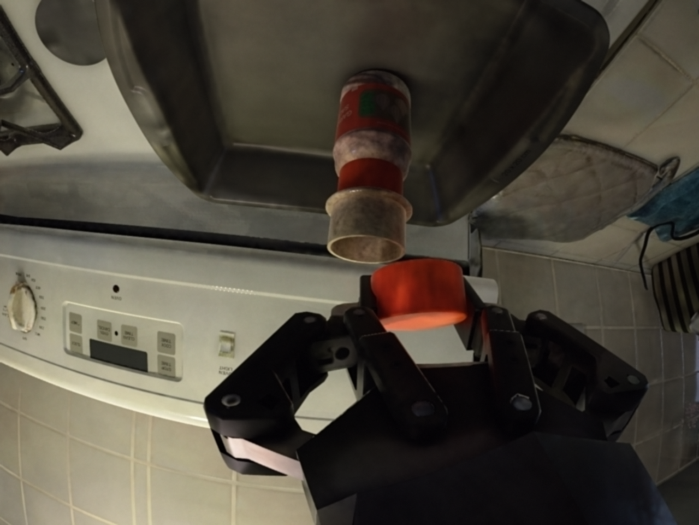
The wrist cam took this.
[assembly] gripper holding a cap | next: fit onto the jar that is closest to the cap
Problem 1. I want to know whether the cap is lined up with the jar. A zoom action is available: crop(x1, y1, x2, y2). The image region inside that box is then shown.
crop(250, 120, 560, 430)
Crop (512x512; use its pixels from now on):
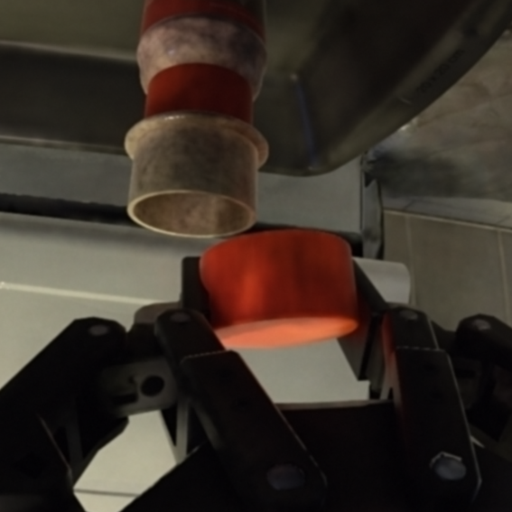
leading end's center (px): (275, 257)
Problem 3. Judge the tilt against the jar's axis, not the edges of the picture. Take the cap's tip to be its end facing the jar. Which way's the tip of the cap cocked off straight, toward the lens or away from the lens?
Away
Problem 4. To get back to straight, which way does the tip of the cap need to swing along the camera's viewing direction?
Toward the camera
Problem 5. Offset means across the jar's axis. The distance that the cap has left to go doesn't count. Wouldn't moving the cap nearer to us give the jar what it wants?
No
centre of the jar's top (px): (191, 216)
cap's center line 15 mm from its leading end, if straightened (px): (274, 308)
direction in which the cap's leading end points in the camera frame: [-0.01, -0.93, 0.36]
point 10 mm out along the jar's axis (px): (190, 248)
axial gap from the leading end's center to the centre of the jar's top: 12.2 mm
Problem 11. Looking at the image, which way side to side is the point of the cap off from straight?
Left
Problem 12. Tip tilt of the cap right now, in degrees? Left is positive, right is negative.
+5°
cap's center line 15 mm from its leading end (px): (279, 308)
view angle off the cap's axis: 72°
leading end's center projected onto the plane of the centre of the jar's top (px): (275, 217)
